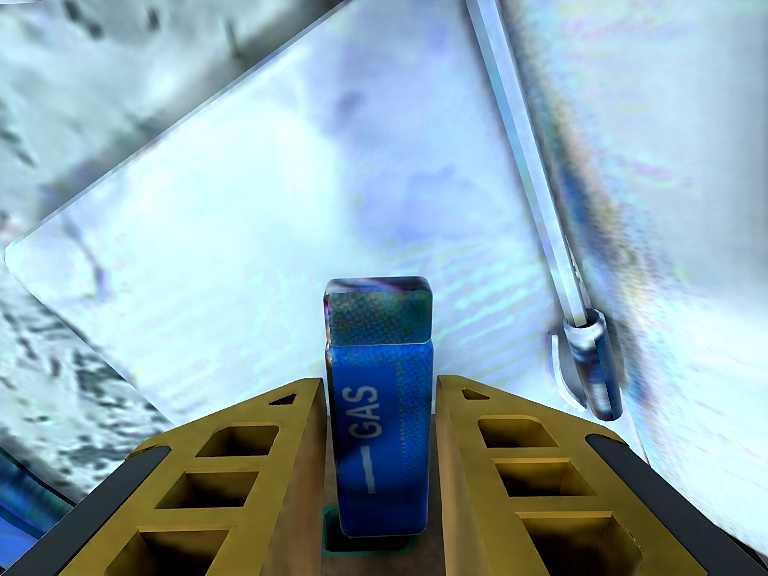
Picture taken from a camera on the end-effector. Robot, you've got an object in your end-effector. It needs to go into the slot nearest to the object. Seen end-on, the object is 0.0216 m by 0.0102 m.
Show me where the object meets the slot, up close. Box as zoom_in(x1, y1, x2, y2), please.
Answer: zoom_in(180, 136, 620, 576)
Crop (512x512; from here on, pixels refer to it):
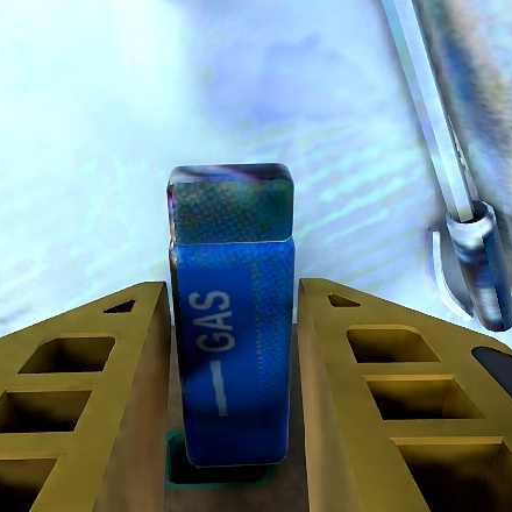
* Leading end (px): (236, 449)
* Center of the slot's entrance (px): (215, 456)
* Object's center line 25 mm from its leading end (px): (234, 364)
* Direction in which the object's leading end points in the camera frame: [0.02, 0.91, 0.41]
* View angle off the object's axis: 36 degrees
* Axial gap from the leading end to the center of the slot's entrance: 0.0028 m
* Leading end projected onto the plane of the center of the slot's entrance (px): (236, 457)
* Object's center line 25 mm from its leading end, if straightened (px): (237, 374)
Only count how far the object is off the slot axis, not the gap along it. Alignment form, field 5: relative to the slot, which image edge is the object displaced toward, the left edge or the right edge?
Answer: Right edge
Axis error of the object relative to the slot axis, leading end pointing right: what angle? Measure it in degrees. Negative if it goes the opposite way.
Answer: 1
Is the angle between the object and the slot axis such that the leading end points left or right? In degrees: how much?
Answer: 1 degree right
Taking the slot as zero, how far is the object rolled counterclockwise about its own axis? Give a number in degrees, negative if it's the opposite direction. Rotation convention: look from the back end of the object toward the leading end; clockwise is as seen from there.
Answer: 1
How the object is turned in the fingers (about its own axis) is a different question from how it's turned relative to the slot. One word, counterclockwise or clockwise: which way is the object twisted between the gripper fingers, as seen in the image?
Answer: counterclockwise
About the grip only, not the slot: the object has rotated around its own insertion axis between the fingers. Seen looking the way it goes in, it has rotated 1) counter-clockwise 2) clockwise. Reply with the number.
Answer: 1
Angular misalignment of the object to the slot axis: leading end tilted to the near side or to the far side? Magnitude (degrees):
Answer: 6 degrees to the near side
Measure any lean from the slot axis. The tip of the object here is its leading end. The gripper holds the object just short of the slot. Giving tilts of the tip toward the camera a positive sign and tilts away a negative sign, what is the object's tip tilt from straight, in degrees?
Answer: +6°
